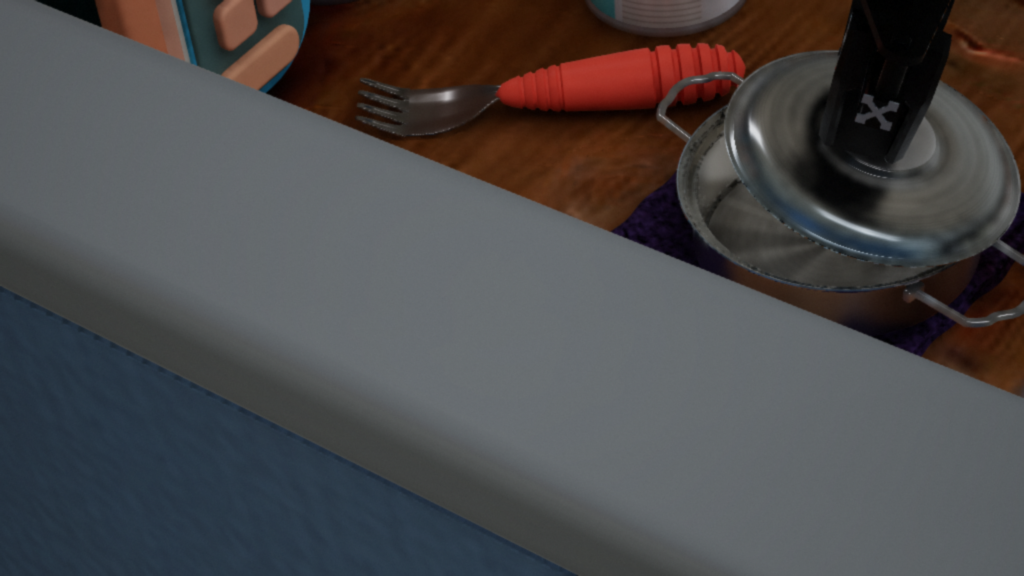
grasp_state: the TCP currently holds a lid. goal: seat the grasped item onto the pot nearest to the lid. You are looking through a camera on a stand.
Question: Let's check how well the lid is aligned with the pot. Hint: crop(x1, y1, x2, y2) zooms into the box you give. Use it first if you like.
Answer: crop(514, 0, 1024, 510)
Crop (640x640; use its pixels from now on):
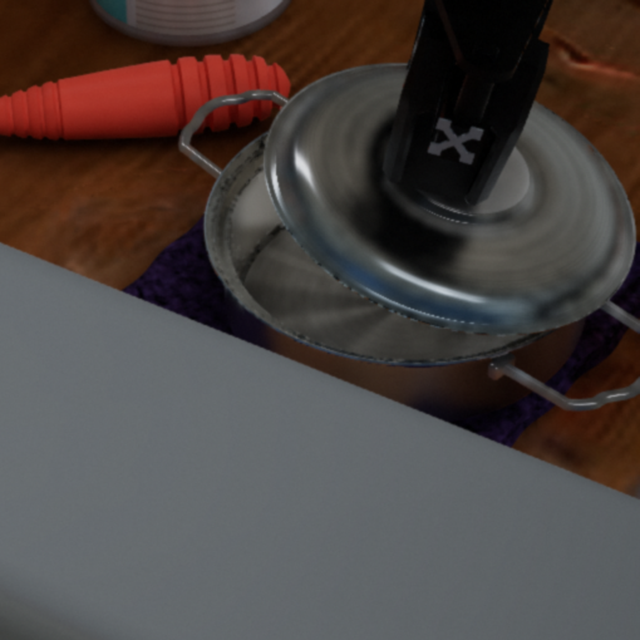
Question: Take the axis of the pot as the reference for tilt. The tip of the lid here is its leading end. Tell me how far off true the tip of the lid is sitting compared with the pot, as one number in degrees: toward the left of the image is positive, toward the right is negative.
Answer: 14.0°
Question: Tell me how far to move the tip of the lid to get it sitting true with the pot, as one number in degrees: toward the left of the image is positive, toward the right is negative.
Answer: -14.0°
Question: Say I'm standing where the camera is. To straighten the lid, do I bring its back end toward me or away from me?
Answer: Away
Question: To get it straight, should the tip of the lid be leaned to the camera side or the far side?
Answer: Lean it 2.2° to the camera side.
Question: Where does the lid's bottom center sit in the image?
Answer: (449, 195)
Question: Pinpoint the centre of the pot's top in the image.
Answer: (408, 227)
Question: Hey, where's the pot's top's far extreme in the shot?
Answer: (417, 100)
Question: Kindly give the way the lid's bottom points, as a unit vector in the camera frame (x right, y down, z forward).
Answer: [-0.16, 0.66, 0.74]
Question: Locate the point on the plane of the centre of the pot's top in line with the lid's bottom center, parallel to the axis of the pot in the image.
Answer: (446, 229)
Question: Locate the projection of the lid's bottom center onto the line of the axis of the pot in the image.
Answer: (410, 193)
